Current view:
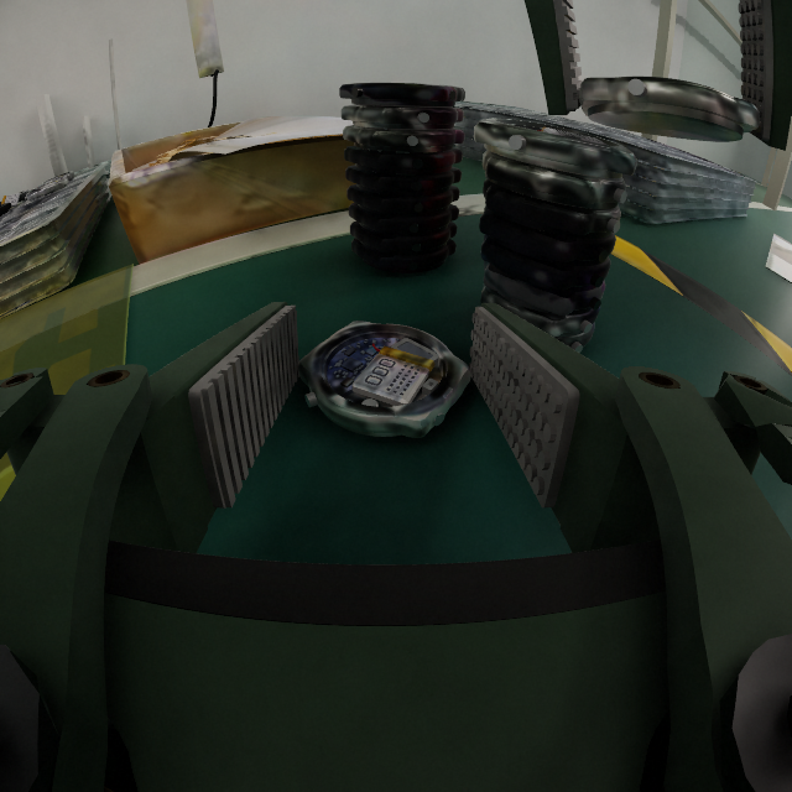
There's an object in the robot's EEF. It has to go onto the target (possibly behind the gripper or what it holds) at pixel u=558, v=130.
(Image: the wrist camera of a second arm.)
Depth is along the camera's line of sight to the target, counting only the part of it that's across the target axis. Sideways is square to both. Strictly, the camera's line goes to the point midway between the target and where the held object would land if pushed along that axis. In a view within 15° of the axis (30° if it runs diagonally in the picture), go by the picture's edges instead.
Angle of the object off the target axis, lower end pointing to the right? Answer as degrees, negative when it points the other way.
11
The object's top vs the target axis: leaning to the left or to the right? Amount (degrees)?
Left, 11°
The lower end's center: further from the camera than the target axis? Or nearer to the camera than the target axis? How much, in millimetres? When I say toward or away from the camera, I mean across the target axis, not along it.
Unclear from this view: probably between 15.0 mm nearer and 2.0 mm nearer. A closer look or another angle would help.
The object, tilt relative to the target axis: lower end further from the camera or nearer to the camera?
Nearer
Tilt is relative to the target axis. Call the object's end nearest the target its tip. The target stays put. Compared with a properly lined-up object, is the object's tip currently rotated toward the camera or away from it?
The tip is rotated 9° toward the camera.
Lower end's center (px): (665, 128)
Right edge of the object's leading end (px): (739, 142)
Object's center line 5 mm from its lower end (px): (665, 110)
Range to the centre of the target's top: 13.3 cm
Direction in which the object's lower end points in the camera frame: [0.07, 0.86, 0.51]
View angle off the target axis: 87°
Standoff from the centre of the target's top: 9.4 mm
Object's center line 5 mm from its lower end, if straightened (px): (668, 111)
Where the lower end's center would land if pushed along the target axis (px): (658, 160)
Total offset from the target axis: 31.2 mm
